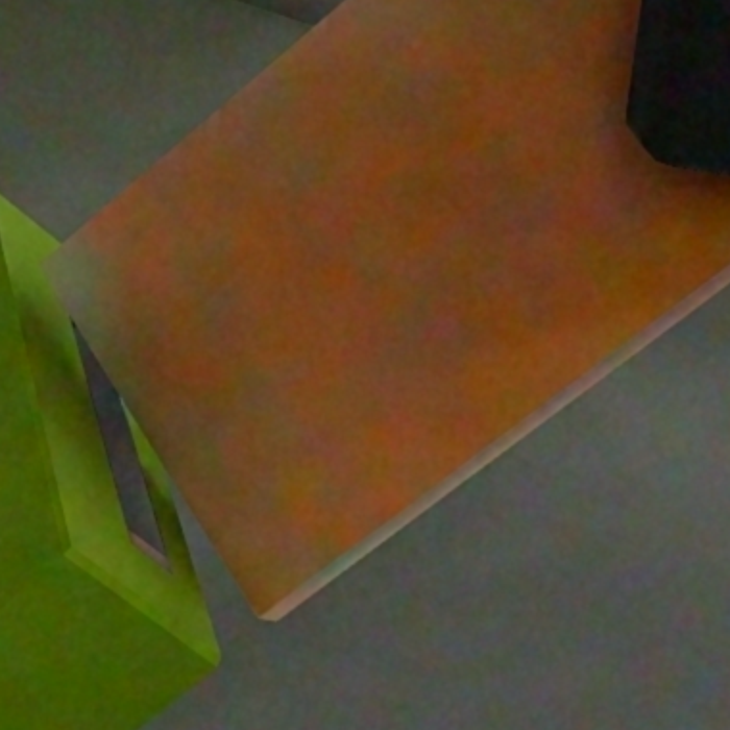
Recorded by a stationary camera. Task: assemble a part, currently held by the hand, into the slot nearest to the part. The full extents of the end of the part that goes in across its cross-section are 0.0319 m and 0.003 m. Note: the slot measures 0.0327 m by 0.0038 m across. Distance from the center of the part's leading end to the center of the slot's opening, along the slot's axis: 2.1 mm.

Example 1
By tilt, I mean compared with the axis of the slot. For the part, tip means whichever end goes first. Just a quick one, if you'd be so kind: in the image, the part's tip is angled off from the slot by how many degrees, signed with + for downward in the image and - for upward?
-2°

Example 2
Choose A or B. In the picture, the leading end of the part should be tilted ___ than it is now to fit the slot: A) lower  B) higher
A

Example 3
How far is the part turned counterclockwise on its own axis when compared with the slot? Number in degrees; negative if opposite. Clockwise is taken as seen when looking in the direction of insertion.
34

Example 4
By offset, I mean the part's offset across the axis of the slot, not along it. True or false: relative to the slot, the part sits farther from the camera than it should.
False

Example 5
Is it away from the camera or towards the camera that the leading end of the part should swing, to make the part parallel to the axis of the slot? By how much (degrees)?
0°

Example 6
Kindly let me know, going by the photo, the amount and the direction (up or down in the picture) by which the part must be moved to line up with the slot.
Up, 3.4 mm

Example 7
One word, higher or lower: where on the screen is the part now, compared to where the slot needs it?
lower
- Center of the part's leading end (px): [149, 436]
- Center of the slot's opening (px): [109, 409]
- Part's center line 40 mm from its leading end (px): [610, 67]
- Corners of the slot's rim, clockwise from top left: [61, 284], [94, 310], [166, 558], [128, 529]
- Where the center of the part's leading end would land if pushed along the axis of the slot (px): [128, 454]
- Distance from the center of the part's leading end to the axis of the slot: 5.2 mm
